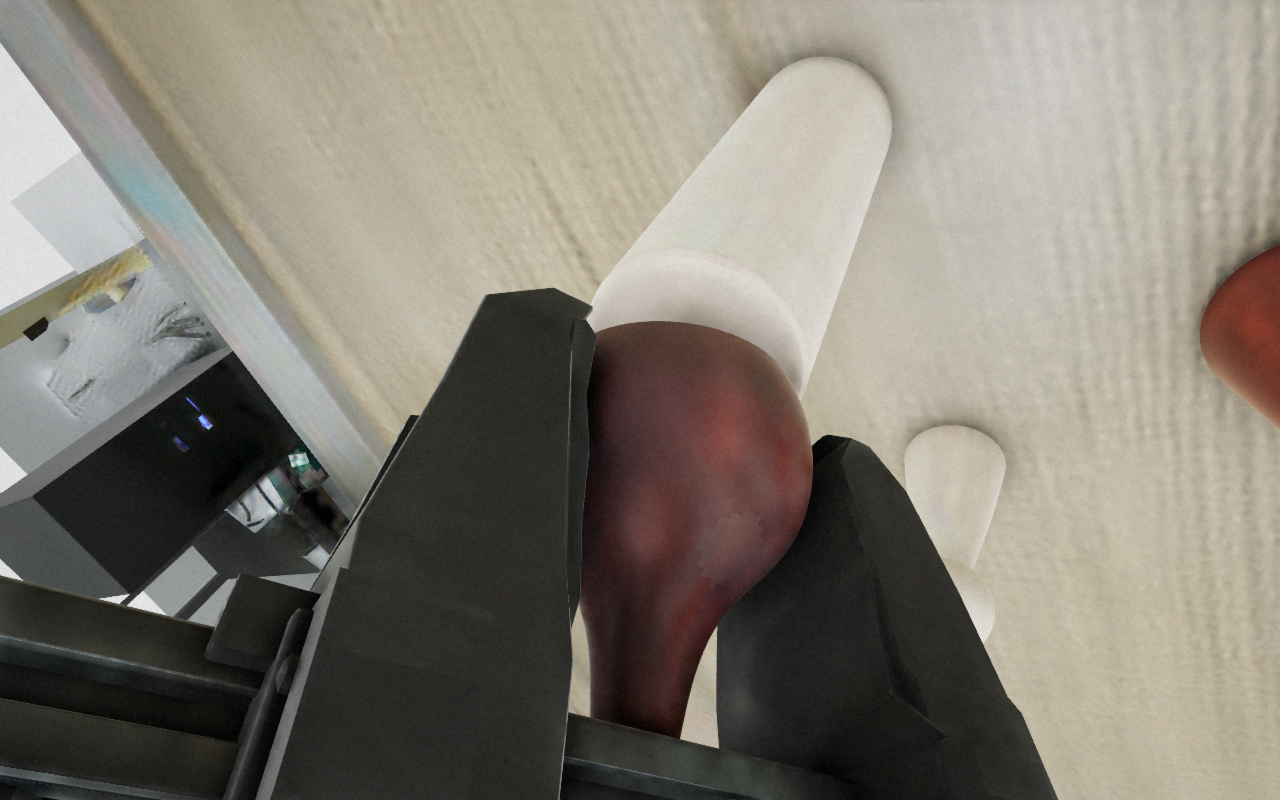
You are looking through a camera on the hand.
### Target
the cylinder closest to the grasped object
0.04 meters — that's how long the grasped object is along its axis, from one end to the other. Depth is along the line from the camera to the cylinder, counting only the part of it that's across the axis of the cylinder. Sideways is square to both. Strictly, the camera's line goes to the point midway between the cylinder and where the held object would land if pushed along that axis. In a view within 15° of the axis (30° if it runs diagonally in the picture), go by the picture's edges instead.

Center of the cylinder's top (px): (689, 361)
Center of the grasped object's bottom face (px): (673, 393)
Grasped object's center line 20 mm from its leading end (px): (655, 553)
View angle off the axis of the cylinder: 38°
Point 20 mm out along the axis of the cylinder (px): (632, 462)
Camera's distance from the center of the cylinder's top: 9.9 cm
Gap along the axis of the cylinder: 7 mm
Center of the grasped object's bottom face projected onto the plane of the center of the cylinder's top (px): (692, 360)
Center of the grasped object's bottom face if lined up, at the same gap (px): (670, 394)
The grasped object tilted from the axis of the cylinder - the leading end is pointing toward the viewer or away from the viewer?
Toward
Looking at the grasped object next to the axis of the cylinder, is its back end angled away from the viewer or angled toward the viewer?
Away
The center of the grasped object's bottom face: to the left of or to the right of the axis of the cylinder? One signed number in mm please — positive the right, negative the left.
0
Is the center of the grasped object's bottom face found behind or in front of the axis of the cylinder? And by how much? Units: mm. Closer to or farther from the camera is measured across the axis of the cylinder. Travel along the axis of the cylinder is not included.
0 mm
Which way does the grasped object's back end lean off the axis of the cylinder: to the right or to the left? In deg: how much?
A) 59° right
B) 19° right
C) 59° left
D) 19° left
B
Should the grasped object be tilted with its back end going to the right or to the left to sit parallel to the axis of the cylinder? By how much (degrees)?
19° left
